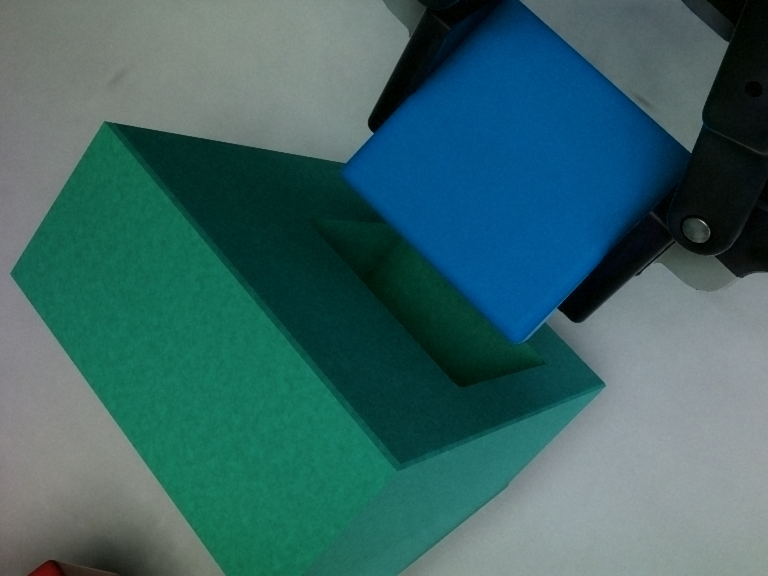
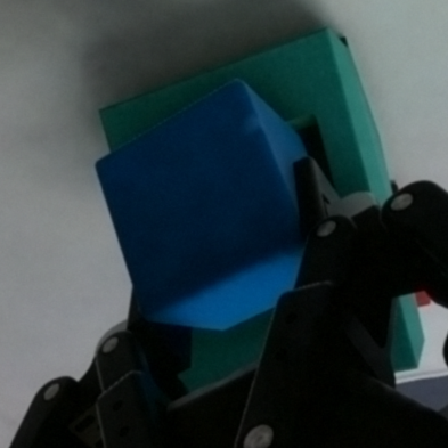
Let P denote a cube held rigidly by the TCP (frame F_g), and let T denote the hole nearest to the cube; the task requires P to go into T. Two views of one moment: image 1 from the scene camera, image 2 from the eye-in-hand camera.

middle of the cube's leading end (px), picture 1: (437, 267)
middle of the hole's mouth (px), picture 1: (433, 295)
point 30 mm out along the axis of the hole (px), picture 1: (517, 197)
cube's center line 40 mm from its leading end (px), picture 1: (565, 135)
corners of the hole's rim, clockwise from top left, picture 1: (304, 217), (414, 225), (547, 363), (458, 388)
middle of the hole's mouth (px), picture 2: (264, 207)
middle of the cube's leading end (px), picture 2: (260, 232)
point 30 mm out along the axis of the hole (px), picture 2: (235, 212)
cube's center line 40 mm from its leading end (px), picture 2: (205, 206)
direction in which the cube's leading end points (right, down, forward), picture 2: [0.39, 0.15, 0.91]
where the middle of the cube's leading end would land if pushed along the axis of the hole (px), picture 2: (267, 230)
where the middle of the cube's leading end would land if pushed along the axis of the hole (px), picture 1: (415, 293)
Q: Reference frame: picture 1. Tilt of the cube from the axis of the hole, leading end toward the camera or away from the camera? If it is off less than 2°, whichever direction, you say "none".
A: toward
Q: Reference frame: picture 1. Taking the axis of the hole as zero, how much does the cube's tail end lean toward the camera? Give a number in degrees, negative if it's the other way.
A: -16
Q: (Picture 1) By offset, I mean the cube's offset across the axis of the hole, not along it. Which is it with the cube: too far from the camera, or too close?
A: Too close to the camera, 7 mm.
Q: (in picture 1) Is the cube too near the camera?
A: Yes
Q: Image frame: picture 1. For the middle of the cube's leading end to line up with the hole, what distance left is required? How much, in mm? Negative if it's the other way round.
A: -3
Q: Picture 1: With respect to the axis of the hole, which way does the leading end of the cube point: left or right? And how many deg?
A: left, 4°
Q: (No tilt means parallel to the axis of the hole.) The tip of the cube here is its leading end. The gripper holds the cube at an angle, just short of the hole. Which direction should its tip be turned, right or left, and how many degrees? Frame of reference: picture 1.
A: Right, 4 degrees
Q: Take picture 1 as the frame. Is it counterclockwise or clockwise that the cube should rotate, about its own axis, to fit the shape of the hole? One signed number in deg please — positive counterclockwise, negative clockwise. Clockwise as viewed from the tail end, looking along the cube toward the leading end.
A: -11
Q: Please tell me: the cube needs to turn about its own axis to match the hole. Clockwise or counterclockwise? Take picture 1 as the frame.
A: clockwise
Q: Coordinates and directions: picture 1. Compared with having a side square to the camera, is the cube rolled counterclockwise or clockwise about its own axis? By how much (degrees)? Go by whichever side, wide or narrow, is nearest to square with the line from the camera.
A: clockwise, 8°
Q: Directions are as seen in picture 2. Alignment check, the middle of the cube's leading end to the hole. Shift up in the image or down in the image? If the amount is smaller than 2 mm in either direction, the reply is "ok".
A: up
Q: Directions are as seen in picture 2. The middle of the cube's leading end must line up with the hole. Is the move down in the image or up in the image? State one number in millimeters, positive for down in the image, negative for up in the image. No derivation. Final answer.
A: -8
